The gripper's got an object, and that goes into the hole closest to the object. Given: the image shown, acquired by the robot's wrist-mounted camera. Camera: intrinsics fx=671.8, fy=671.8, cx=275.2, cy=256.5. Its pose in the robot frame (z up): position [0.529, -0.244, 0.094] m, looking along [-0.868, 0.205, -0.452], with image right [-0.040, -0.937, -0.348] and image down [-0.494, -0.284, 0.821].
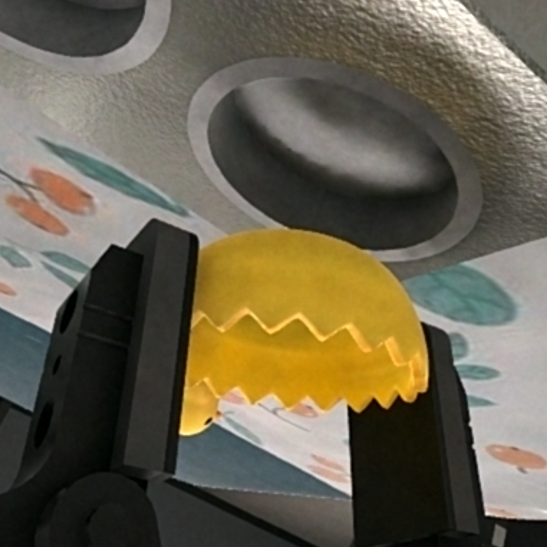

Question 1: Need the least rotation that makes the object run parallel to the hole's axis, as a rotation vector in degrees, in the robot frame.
[-13, 4, 0]

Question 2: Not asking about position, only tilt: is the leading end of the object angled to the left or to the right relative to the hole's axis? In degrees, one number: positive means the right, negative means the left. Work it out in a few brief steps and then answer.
Leading end at (294, 260)
20 mm back along its center line: (282, 369)
If it were straight, that would be at (254, 360)
The difference has a component of 29.2 px to the right
At about 6.07 px/mm, that's 29.2 / 6.07 = 4.8 mm
Its tail end leans asin(4.8 / 20) = 14° that way, so its leading end points to the left
Answer: -14

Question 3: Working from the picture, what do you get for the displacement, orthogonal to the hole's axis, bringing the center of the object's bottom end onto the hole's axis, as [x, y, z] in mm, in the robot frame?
[5.4, -0.8, 0.0]

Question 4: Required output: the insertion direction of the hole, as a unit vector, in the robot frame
[0.00, 0.00, -1.00]

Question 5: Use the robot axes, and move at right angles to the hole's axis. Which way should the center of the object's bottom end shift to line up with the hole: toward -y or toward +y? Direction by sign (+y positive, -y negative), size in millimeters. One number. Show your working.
Move to the right ≈ -0.3 mm, along [-0.20, -0.98, 0.00]
Move further from the camera ≈ -5.4 mm, along [-0.98, 0.20, 0.00]
y: -0.3 × -0.98 + -5.4 × 0.2 = -0.8 mm
Answer: -0.8

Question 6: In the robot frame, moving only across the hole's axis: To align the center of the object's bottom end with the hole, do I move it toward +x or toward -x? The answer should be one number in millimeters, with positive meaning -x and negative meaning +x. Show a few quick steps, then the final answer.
Move to the right ≈ -0.3 mm, along [-0.20, -0.98, 0.00]
Move further from the camera ≈ -5.4 mm, along [-0.98, 0.20, 0.00]
x: -0.3 × -0.2 + -5.4 × -0.98 = 5.4 mm
Answer: -5.4

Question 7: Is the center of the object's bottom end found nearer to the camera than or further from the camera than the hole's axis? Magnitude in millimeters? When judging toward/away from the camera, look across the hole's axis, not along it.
Further, 5.4 mm

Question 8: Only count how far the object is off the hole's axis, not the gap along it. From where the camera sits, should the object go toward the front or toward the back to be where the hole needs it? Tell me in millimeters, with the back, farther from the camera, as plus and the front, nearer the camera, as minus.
-5.4 mm

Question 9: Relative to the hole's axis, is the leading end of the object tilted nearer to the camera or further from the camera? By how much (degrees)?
Nearer, 1°

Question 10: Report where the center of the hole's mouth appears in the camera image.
(327, 175)

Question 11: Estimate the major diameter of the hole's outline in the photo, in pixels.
263 px

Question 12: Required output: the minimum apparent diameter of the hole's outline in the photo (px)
154 px

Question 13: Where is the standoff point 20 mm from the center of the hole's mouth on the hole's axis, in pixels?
(289, 267)

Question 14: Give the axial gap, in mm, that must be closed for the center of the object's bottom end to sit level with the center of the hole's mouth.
15.6 mm

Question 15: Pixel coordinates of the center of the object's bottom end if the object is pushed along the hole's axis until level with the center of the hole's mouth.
(322, 191)
